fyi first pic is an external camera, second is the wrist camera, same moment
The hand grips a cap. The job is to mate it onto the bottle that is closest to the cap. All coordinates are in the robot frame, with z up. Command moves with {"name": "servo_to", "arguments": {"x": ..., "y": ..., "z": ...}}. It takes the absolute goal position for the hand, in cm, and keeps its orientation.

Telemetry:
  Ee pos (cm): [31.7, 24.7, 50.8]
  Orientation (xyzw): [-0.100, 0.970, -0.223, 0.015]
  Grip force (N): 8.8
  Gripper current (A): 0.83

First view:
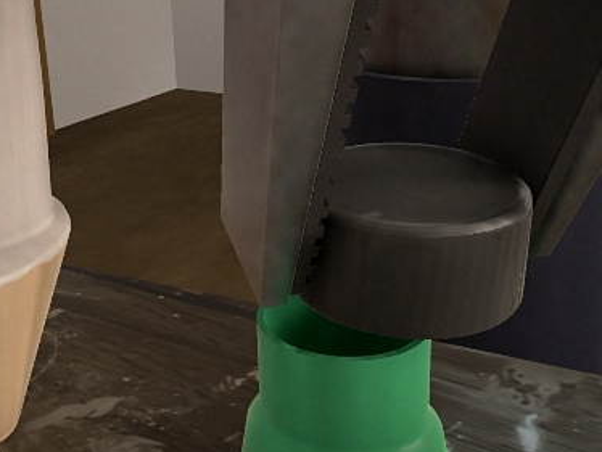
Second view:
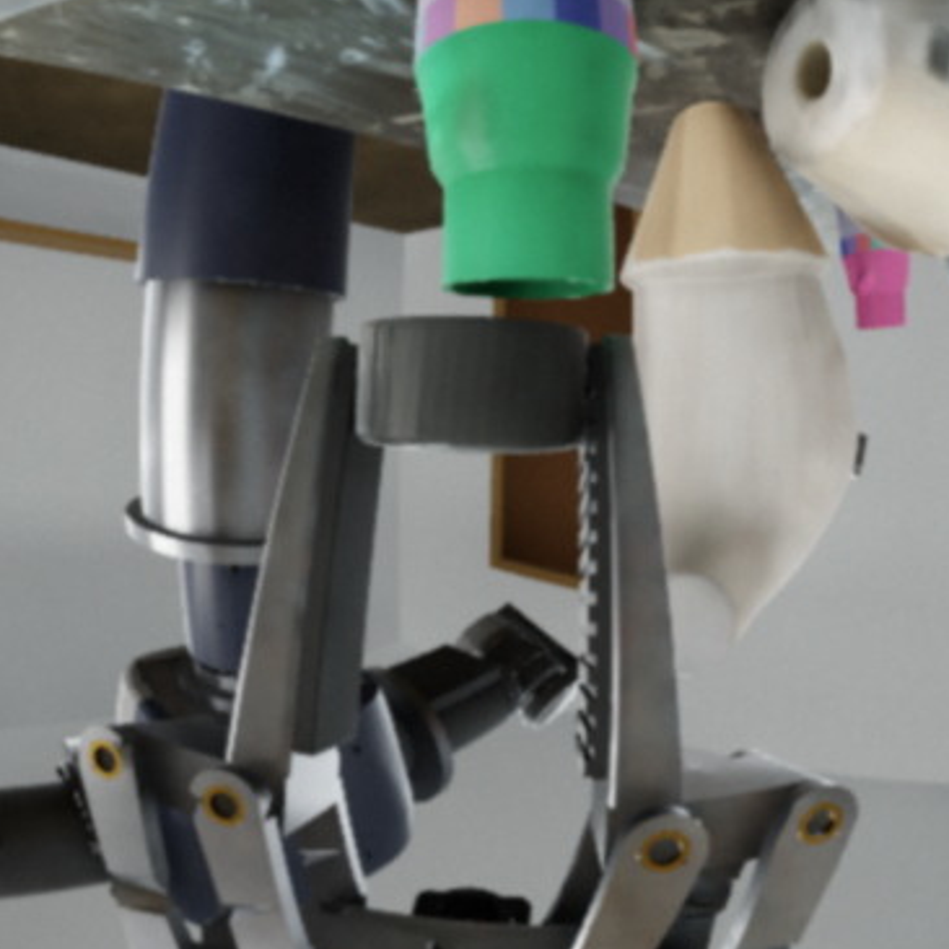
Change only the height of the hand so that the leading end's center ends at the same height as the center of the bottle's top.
{"name": "servo_to", "arguments": {"x": 31.7, "y": 24.7, "z": 50.1}}
